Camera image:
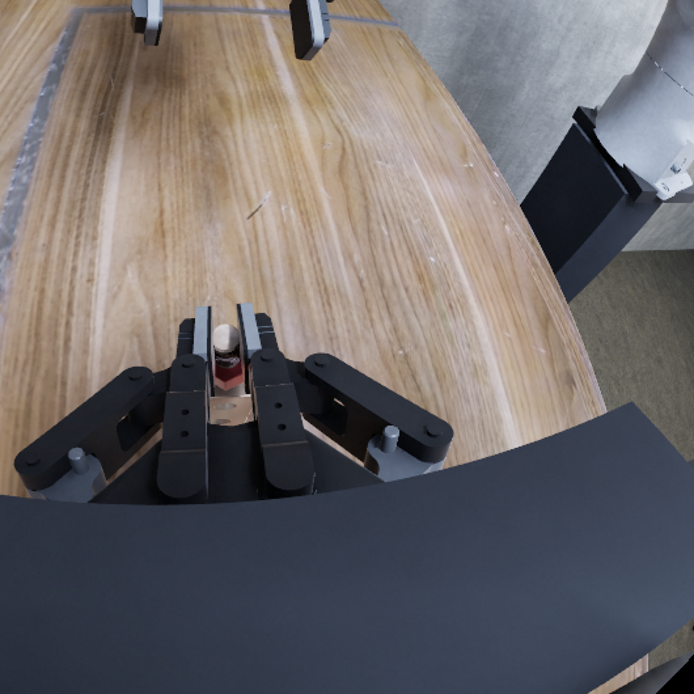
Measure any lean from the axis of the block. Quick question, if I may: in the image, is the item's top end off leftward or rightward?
It is off 7° leftward.
